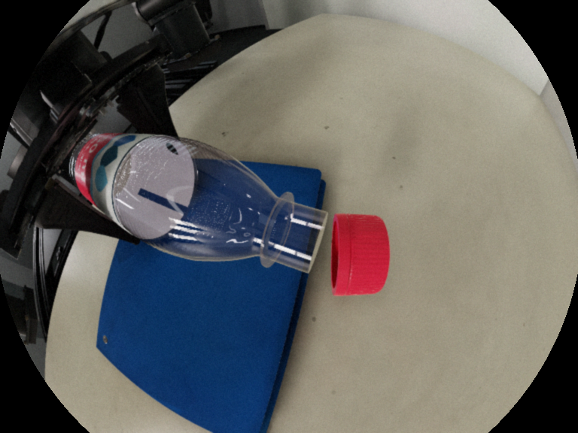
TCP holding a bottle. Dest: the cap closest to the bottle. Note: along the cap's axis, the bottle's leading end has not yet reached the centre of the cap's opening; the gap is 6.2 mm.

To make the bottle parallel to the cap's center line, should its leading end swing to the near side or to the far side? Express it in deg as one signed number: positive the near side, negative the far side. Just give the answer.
-4

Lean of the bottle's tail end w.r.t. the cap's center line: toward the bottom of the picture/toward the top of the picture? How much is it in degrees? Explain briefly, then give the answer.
Leading end at (318, 242)
50 mm back along its center line: (214, 208)
If it were straight, that would be at (204, 238)
The difference has a component of 31.0 px toward the top of the picture
At about 2.17 px/mm, that's 31.0 / 2.17 = 14.3 mm
Its tail end leans asin(14.3 / 50) = 17° that way, so its leading end points toward the bottom of the picture
Final answer: 17° up

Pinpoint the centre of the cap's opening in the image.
(334, 254)

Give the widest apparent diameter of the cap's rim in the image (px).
68

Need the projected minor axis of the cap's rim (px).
7

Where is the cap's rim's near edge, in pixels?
(338, 255)

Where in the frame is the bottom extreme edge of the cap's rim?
(333, 288)

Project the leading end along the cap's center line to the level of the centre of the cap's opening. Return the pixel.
(334, 243)
